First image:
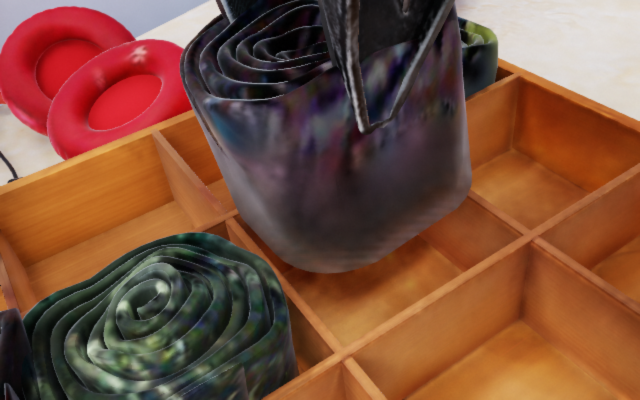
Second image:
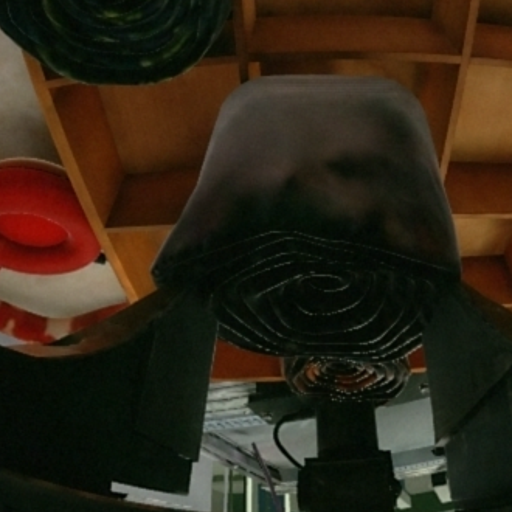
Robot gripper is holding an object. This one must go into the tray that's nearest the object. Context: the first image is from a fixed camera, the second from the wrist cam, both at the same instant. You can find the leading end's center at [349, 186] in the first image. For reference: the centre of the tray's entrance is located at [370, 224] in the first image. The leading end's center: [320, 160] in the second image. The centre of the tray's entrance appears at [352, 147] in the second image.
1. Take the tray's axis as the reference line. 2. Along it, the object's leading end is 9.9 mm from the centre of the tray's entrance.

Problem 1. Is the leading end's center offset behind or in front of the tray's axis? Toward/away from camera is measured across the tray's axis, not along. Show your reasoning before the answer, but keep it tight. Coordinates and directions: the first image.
The first image: leading end at [349, 186], tray at [370, 224]
The second image: leading end at [320, 160], tray at [352, 147]
Let g be the gap along the axis, d the offset away from the first image's camera, and s the offset to the right in the first image
s ≈ -6.7 mm
In the first image it looks 15.6 mm out along the axis: 0.74 g + 0.68 d + 0.01 s = 15.6
In the second image it looks 2.6 mm out along the axis: 0.58 g - 0.57 d - 0.58 s = 2.6
Solving: g = 9.9 mm, d = 12.3 mm
So: behind

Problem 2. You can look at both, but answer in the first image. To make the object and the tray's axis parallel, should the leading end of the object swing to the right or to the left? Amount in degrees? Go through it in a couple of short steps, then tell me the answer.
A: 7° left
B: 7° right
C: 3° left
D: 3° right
Leading end at [349, 186]
50 mm back along its center line: [320, 74]
If it were straight, that would be at [338, 72]
The difference has a component of 18.4 px to the left
At about 2.94 px/mm, that's 18.4 / 2.94 = 6.3 mm
Its tail end leans asin(6.3 / 50) = 7° that way, so its leading end points to the right
So: A
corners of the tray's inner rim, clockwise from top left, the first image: [230, 216], [388, 139], [526, 234], [344, 347]
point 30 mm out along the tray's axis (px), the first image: [365, 162]
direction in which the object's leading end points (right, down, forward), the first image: [0.23, 0.75, 0.62]
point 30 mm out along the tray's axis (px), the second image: [361, 193]
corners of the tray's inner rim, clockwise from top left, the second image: [247, 62], [461, 62], [430, 215], [264, 221]
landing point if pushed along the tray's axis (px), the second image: [319, 146]
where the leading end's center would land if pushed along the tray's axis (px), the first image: [351, 205]

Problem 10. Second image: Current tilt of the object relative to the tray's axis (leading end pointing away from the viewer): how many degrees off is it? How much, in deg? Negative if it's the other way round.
-5

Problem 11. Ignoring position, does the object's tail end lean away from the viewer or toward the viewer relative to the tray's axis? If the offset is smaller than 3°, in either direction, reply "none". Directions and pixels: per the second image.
away

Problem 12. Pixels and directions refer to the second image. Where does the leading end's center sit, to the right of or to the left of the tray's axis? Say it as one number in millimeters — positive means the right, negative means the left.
-13.8

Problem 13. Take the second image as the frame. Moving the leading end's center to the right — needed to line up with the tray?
yes
